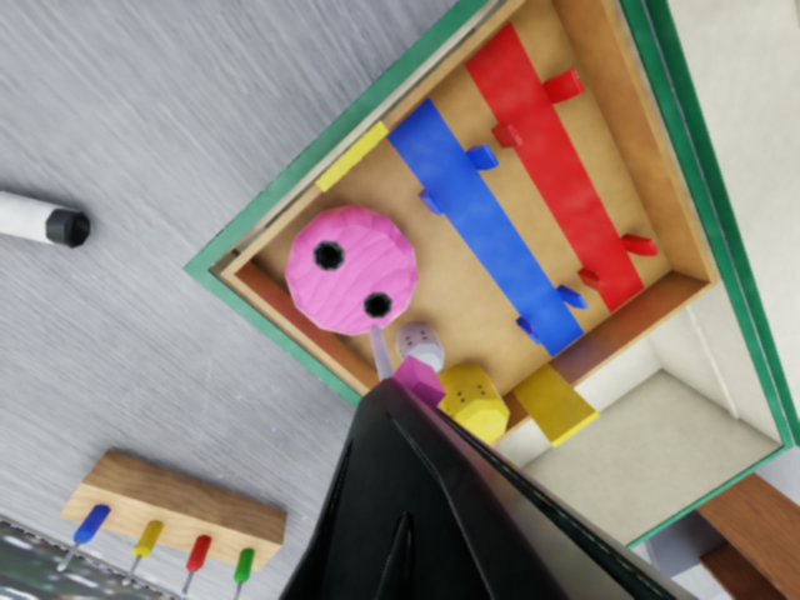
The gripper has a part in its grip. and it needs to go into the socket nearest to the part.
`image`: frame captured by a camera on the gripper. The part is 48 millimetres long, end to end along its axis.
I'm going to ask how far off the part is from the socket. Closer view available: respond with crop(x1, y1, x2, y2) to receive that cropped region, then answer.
crop(300, 250, 430, 380)
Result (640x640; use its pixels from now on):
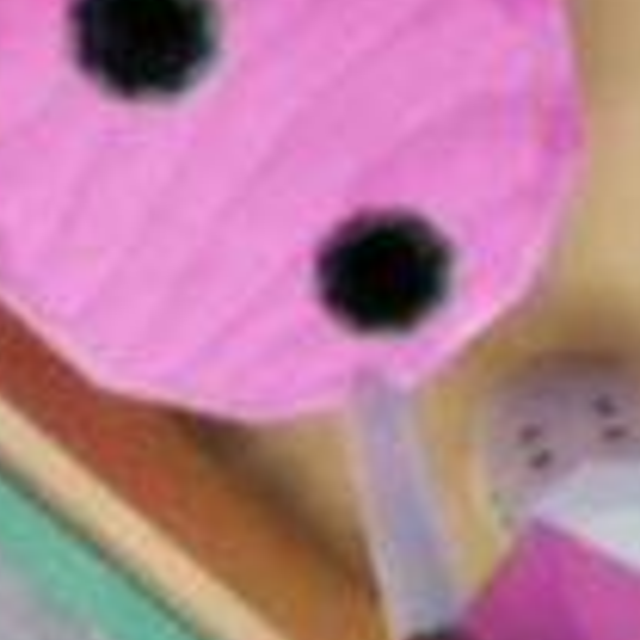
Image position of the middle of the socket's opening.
(384, 273)
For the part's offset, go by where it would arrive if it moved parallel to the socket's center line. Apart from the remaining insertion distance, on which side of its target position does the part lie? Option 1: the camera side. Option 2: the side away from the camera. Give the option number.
2
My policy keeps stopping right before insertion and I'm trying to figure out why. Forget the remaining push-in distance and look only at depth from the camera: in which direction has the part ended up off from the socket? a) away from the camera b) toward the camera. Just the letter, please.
a
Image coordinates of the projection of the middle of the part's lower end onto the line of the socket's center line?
(395, 322)
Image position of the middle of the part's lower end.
(362, 374)
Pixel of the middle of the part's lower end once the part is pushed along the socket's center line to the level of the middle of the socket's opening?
(353, 323)
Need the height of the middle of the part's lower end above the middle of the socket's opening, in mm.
8.3 mm
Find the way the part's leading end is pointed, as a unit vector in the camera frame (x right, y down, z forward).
[-0.19, -0.35, 0.92]
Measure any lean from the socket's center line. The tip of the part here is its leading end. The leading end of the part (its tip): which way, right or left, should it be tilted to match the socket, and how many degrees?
Right, 2°
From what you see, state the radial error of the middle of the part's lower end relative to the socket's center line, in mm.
4.4 mm
